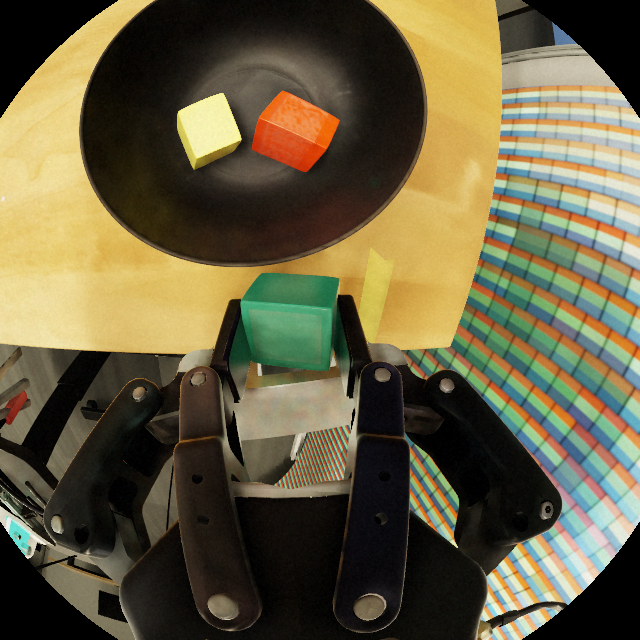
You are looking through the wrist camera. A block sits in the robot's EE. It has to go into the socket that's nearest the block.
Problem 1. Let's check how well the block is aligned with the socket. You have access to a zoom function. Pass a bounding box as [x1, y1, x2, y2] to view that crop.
[210, 240, 370, 400]
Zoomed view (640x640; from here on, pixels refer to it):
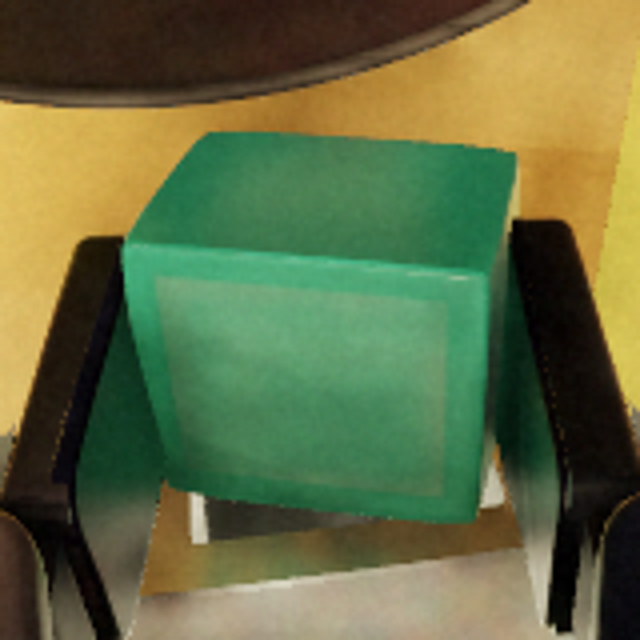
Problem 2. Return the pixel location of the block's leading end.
(342, 445)
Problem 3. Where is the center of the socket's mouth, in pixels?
(342, 460)
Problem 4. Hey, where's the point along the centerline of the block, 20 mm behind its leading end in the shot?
(339, 303)
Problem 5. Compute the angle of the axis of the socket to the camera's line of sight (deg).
55
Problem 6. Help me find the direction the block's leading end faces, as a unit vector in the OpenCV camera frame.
[-0.04, 0.80, 0.60]
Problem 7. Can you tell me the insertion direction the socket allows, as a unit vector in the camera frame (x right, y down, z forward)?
[-0.01, 0.89, 0.45]
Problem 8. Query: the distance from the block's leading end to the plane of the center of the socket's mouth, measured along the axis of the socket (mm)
4.4
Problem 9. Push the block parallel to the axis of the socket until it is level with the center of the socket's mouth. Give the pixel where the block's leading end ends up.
(344, 476)
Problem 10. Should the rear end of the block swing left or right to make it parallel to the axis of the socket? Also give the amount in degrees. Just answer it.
1° left
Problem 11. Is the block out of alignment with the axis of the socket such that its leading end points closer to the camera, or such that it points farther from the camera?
farther
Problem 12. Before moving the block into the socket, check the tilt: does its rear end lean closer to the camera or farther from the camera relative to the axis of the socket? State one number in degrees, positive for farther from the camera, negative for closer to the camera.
-10
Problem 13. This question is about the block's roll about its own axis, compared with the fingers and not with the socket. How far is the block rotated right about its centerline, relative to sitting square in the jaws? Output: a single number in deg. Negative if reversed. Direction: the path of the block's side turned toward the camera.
-10
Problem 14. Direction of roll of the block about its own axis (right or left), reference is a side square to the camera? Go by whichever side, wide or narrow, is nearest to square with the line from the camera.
left
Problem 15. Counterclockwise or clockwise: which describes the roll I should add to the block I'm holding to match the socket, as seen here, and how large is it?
Counterclockwise, 19°.
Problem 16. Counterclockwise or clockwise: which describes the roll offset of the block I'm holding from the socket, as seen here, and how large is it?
Clockwise, 19°.
